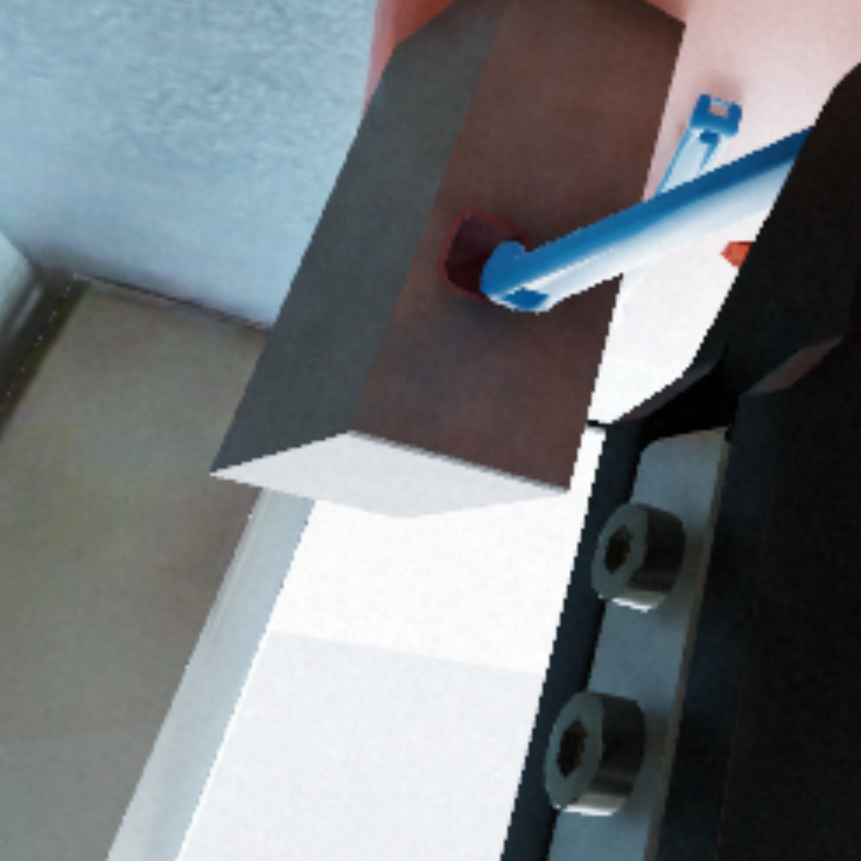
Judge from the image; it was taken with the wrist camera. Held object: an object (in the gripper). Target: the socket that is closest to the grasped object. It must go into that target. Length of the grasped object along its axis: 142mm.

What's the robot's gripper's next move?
Swing the object's tail end 3.0 degrees toward the bottom of the picture and 6.4 degrees to the near side, pivoting on its leading end. Move the object 0.0042 m toward the top of the picture and 0.0008 m to the near side. Then slide it straight in.

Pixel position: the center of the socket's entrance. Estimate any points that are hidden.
(485, 258)

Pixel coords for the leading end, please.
(507, 285)

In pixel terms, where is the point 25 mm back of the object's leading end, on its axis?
(627, 222)

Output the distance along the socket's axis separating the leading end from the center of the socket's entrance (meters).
0.0013

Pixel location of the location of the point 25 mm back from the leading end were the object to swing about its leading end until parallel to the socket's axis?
(612, 241)

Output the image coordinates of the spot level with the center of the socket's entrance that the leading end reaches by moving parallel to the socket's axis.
(502, 287)
